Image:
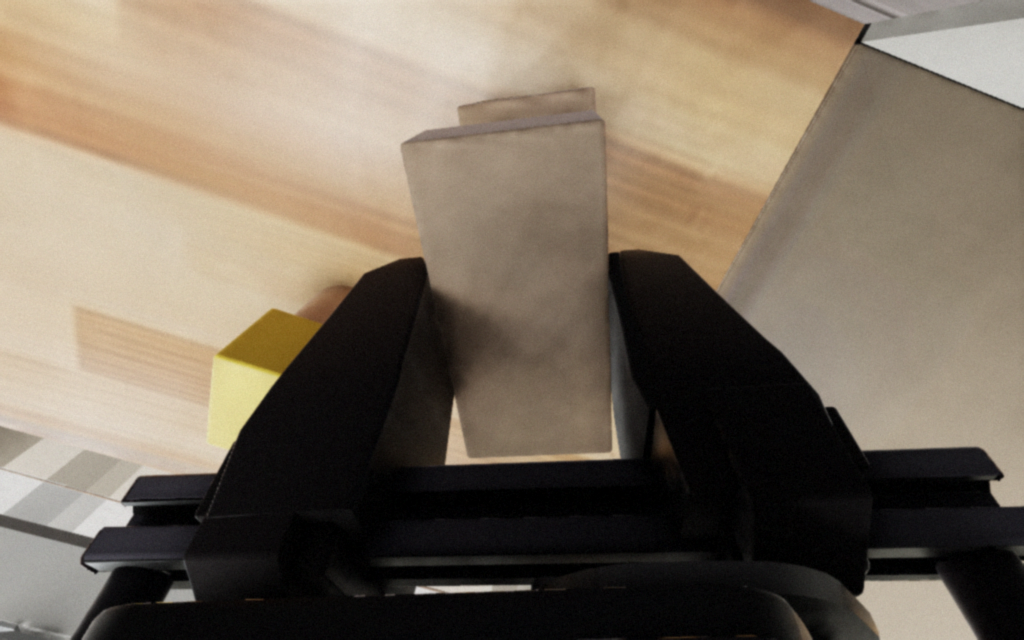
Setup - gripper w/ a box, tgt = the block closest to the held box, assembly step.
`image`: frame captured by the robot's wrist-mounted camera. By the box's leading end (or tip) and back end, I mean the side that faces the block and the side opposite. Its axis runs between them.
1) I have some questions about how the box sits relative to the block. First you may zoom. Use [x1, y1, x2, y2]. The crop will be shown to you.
[280, 60, 770, 550]
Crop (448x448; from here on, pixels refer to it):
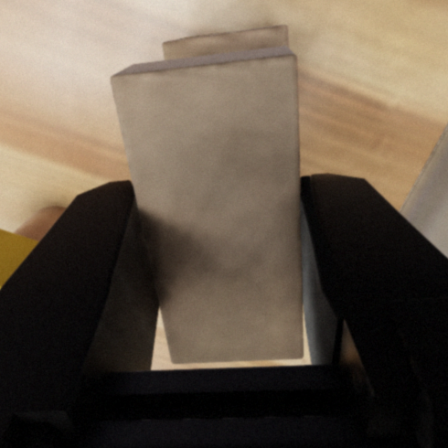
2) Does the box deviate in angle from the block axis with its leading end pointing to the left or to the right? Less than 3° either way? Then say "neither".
neither
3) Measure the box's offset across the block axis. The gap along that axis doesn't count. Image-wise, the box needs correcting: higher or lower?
Higher
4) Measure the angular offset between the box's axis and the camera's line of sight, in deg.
24°
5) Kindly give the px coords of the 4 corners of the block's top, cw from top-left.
(159, 41), (290, 23), (295, 154), (180, 167)
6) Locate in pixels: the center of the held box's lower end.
(224, 206)
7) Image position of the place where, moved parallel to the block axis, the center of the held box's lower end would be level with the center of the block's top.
(226, 172)
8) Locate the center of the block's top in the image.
(230, 100)
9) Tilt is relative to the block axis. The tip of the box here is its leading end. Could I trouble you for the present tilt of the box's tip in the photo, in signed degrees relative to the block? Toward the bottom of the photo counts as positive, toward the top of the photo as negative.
-3°
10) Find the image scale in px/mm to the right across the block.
4.2
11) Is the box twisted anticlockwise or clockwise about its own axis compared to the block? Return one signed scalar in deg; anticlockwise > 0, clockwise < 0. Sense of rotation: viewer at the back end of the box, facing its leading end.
-1
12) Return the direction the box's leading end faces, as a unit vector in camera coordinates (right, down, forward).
[0.07, -0.48, 0.88]
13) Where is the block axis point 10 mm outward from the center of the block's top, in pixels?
(230, 107)
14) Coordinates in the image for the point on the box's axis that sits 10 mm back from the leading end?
(222, 228)
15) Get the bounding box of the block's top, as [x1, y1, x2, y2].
[159, 23, 295, 167]
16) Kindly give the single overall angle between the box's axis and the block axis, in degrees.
3°
